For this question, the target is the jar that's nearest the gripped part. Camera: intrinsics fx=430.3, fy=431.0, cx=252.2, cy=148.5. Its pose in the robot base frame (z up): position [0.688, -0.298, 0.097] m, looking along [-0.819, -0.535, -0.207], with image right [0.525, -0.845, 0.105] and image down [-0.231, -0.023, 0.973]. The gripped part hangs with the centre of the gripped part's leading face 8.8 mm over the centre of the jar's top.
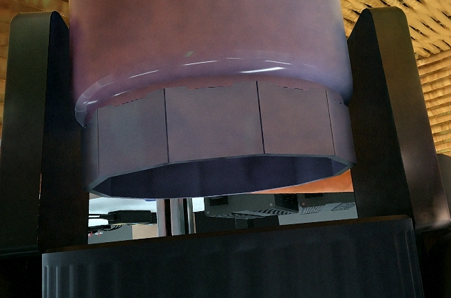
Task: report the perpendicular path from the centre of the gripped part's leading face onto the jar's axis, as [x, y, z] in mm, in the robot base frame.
[-7.3, -3.3, 0.0]
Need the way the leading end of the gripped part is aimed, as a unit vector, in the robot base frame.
[0.02, 0.00, -1.00]
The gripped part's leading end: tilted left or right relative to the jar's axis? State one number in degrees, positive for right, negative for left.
1
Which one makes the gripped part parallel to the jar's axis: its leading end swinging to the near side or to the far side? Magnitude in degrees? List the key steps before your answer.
If it were straight, the gripped part would be seen about 89° from end-on
It's seen about 89° from end-on
Its tail end leans 89 - 89 = 0°
Answer: 0 deg
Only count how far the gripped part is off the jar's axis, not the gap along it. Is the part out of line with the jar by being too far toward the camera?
Yes
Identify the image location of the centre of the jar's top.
(222, 182)
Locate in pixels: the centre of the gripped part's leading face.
(231, 232)
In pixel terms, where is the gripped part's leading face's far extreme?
(231, 233)
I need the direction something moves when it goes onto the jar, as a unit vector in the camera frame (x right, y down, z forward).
[-0.10, -0.97, 0.21]
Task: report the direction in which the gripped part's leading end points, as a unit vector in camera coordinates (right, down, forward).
[-0.09, -0.98, 0.19]
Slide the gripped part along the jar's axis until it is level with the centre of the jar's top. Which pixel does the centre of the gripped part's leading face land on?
(226, 175)
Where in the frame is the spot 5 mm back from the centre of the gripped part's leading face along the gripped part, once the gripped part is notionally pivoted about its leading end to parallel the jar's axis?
(234, 266)
